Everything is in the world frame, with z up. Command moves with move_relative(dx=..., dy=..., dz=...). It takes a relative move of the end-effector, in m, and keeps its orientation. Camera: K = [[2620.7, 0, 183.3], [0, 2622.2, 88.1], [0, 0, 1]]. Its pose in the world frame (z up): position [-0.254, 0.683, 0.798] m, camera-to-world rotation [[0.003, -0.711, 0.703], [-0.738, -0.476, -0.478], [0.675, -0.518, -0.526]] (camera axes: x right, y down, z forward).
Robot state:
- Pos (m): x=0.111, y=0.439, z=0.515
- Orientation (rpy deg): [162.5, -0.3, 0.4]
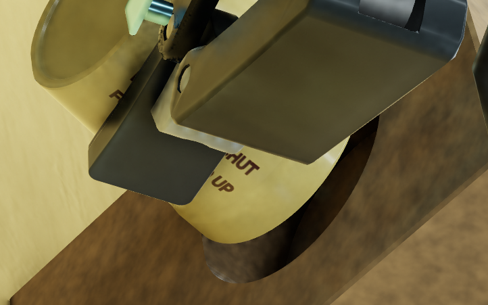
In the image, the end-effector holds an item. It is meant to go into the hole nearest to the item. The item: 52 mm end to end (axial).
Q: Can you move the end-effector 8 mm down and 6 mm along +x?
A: move_relative(dx=0.006, dy=0.000, dz=-0.008)
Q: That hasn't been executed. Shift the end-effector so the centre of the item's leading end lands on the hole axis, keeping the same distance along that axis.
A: move_relative(dx=0.001, dy=0.000, dz=-0.004)
